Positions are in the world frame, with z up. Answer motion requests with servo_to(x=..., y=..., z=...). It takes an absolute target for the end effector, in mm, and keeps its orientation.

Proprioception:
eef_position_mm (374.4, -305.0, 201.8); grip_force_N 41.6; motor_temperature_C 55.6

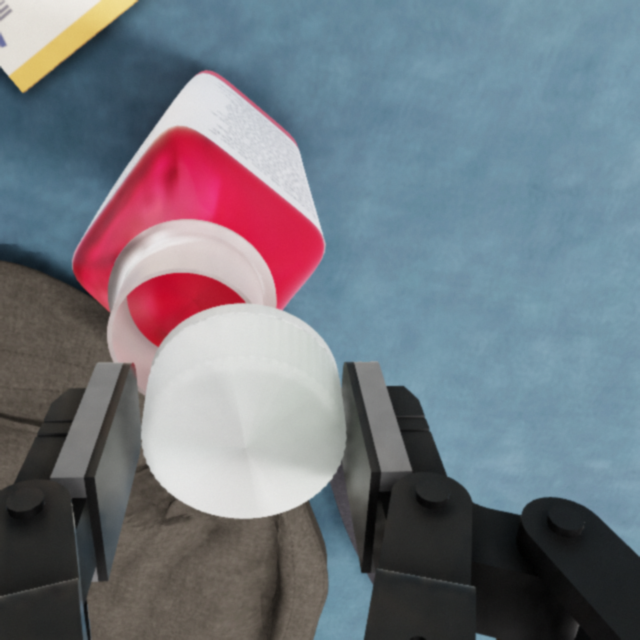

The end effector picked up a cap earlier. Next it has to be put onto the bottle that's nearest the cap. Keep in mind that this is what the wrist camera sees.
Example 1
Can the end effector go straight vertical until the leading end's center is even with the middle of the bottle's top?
servo_to(x=374.4, y=-305.0, z=194.3)
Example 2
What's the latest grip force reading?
41.6 N
